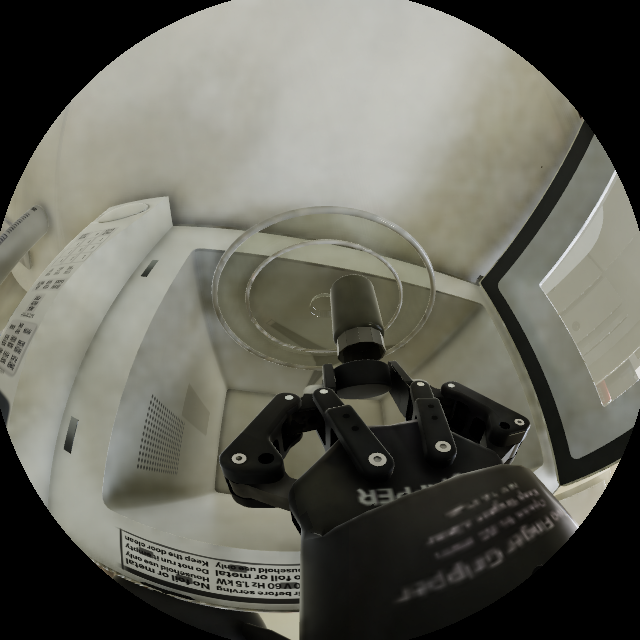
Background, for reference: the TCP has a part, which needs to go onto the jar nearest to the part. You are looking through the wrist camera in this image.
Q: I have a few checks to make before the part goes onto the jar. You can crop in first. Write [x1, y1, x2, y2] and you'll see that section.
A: [300, 310, 400, 410]
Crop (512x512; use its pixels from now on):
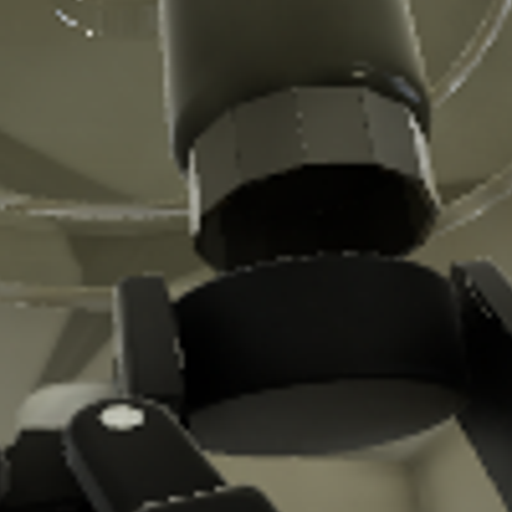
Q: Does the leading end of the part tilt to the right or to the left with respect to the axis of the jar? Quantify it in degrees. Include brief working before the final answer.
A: Leading end at [308, 309]
10 mm back along its center line: [314, 375]
If it were straight, that would be at [315, 372]
The difference has a component of 1.7 px to the left
At about 7.14 px/mm, that's 1.7 / 7.14 = 0.2 mm
Its rear end leans asin(0.2 / 10) = 1° that way, so its leading end points to the right
So: right, 1°
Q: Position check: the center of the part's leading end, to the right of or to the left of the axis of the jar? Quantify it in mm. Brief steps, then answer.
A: Leading end at [308, 309], jar at [317, 231]
Gap along the axis ≈ 12.3 mm
Pushed straight on, it lands at [298, 236]
Its miss has a component of 19.1 px to the left
Scale that way ≈ 6.7 px/mm
Offset = 19.1 / 6.7 = 2.9 mm
So: left, 2.9 mm
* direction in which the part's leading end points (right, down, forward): [-0.02, -0.83, 0.55]
